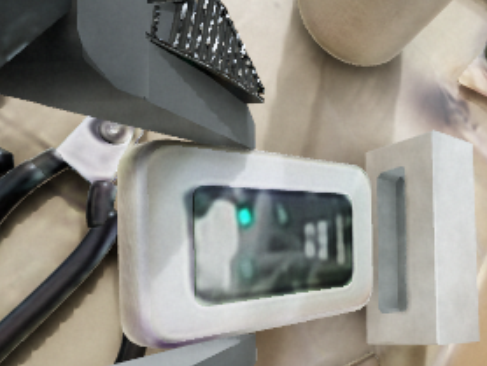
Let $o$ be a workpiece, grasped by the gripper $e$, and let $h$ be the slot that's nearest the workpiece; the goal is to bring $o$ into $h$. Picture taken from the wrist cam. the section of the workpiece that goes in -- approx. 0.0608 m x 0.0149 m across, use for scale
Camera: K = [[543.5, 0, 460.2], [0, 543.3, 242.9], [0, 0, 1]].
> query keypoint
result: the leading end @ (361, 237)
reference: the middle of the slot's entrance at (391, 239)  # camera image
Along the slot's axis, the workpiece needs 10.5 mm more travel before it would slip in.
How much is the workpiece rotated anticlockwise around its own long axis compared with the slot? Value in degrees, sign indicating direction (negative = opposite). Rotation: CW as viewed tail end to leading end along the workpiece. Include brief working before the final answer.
Across its leading end, its midline runs from (360, 179) to (362, 295)
Matched to the slot, that would run from (356, 180) to (367, 295)
So it's rolled about 6° clockwise
Final answer: -6
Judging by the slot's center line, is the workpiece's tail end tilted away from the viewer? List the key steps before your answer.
If it were straight, the workpiece would be seen about 51° from end-on
It's seen about 42° from end-on
Its tail end leans 51 - 42 = 9° toward the viewer, so its leading end points away from the viewer
Final answer: no
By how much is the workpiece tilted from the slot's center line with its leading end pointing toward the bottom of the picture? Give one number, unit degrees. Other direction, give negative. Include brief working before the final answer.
Leading end at (361, 237)
50 mm back along its center line: (266, 240)
If it were straight, that would be at (254, 225)
The difference has a component of 13.0 px toward the bottom of the picture
At about 2.75 px/mm, that's 13.0 / 2.75 = 4.7 mm
Its tail end leans asin(4.7 / 50) = 5° that way, so its leading end points toward the top of the picture
Final answer: -5
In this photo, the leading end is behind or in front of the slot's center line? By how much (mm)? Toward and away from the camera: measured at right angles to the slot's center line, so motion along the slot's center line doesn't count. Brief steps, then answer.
Leading end at (361, 237), slot at (391, 239)
Gap along the axis ≈ 10.5 mm
Pushed straight in, it lands at (380, 239)
Its miss has a component of 11.6 px away from the viewer
Scale that way ≈ 1.5 px/mm
Offset = 11.6 / 1.5 = 7.7 mm
Final answer: 7.7 mm behind
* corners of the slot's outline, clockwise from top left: (377, 173), (404, 165), (407, 312), (378, 313)
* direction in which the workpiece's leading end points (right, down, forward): [0.53, -0.03, 0.85]
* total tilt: 10°
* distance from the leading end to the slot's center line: 7.7 mm
